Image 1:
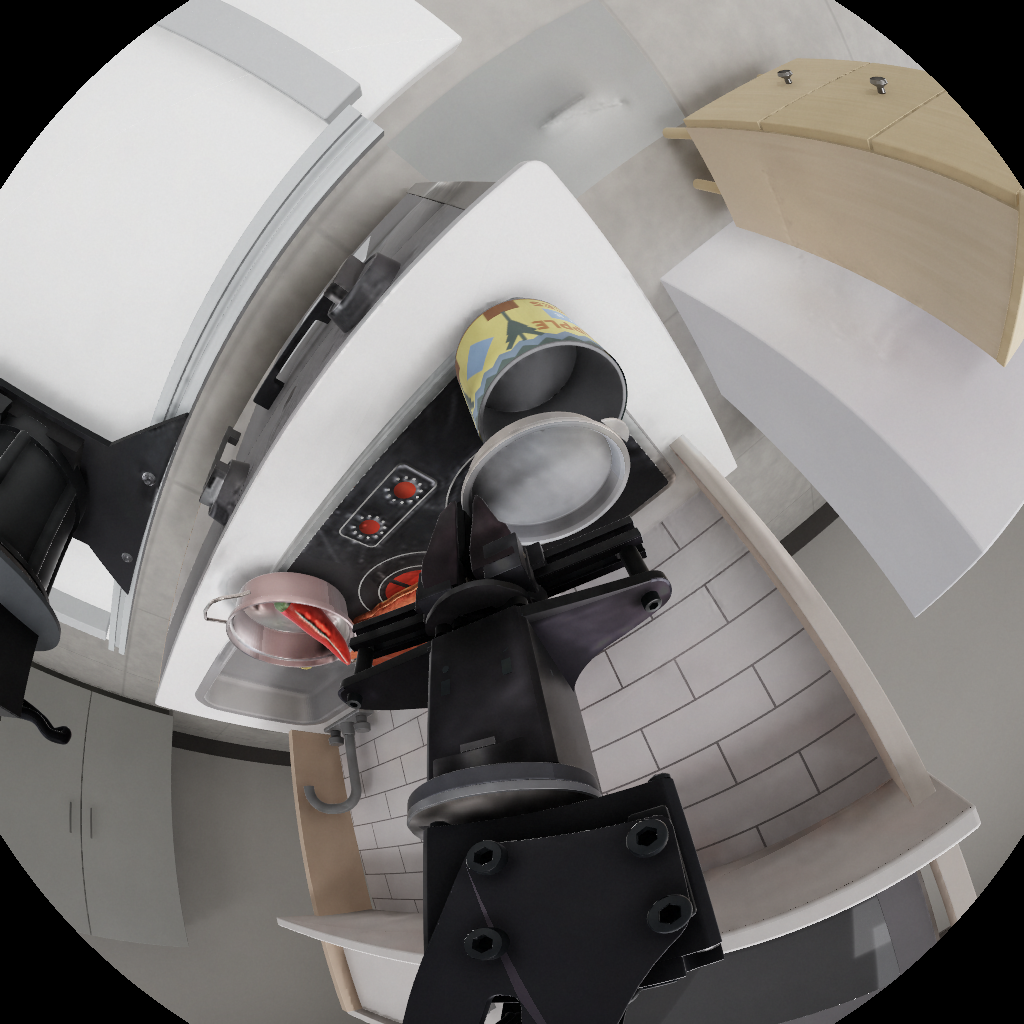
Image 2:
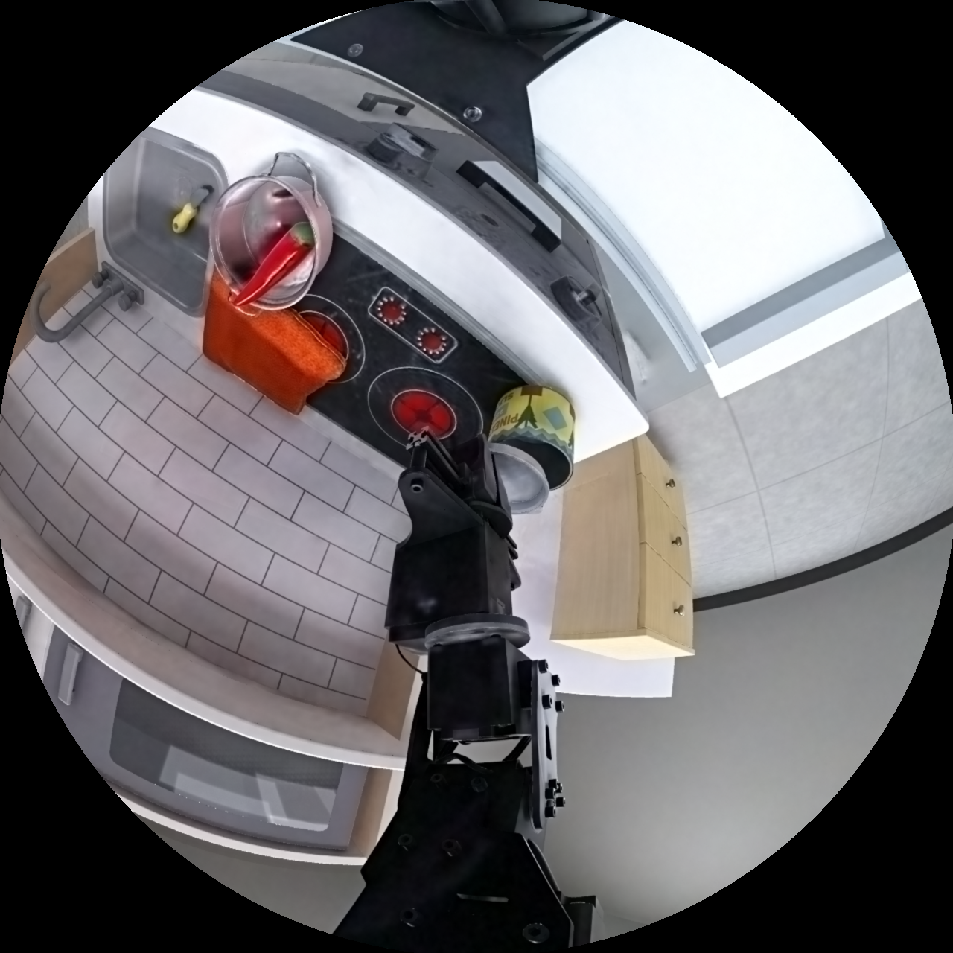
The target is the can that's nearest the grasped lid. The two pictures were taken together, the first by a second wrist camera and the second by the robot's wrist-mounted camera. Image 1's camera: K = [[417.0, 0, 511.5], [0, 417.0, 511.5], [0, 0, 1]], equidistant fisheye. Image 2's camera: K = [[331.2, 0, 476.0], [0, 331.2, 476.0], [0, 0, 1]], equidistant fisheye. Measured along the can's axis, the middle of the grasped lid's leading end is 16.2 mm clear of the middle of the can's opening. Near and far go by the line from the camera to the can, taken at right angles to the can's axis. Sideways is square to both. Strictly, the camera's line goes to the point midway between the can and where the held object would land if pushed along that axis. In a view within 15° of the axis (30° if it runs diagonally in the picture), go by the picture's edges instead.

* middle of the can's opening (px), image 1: (556, 414)
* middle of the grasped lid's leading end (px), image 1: (542, 473)
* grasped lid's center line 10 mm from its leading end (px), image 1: (549, 492)
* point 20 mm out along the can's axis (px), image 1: (576, 443)
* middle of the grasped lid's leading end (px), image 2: (501, 474)
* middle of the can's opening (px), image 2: (527, 467)
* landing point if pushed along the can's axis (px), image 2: (505, 455)
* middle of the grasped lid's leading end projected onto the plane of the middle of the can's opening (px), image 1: (529, 448)
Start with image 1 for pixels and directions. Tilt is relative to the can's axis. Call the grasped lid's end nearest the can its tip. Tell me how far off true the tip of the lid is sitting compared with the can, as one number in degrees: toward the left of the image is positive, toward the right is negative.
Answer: -3.4°
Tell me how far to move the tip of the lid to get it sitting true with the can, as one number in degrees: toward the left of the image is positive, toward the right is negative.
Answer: 3.4°
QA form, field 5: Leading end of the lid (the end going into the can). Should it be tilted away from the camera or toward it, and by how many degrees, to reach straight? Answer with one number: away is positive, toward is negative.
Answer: 1.7°
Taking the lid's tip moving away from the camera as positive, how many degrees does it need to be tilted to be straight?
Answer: 1.7°
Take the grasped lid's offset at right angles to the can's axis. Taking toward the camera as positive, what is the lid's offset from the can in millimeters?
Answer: -8.5 mm
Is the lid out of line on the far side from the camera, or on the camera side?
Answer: On the far side from the camera, 8.5 mm.
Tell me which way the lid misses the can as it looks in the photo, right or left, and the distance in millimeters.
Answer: Left, 16.3 millimeters
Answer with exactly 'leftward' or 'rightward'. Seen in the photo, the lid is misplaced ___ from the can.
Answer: leftward
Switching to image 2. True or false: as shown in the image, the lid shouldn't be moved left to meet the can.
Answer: True
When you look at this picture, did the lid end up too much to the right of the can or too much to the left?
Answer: left
